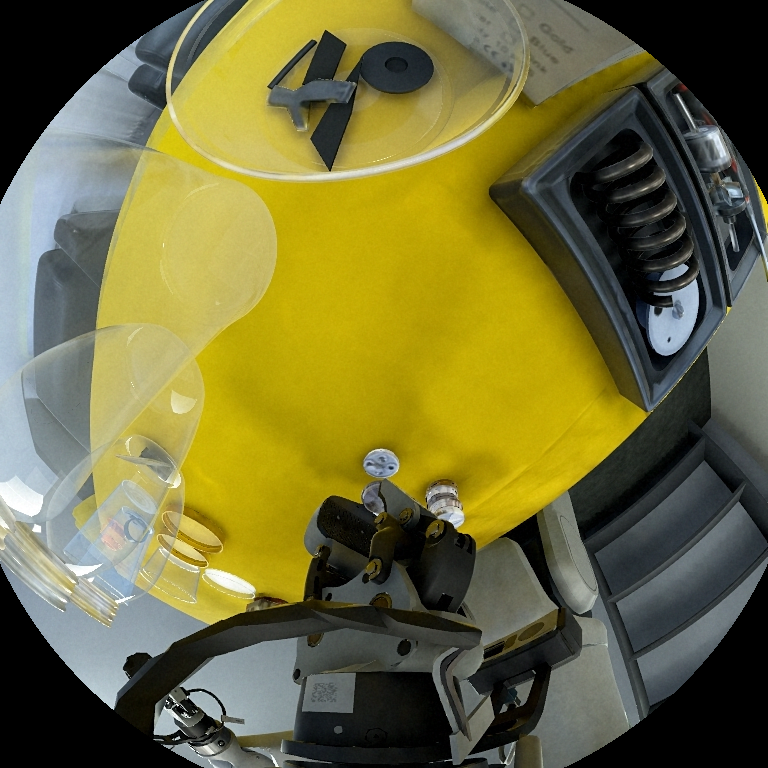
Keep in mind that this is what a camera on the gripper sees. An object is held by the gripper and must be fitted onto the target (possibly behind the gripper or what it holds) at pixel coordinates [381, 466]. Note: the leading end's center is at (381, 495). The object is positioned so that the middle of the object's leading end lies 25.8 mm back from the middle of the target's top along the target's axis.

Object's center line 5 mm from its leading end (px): (381, 499)
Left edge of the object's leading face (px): (361, 494)
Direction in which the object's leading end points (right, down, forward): [-0.02, -0.31, 0.95]
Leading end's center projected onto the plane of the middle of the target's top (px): (381, 467)
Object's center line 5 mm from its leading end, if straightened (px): (381, 500)
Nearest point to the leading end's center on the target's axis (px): (381, 493)
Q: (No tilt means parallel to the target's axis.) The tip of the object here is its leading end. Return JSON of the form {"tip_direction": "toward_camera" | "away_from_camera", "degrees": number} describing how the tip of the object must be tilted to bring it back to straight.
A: {"tip_direction": "toward_camera", "degrees": 10.3}
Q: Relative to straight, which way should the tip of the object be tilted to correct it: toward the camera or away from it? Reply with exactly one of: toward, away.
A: toward
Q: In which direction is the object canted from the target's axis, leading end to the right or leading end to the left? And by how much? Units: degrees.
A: Left, 0.8 degrees
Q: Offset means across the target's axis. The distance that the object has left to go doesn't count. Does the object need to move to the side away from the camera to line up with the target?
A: No
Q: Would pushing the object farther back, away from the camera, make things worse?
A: Yes
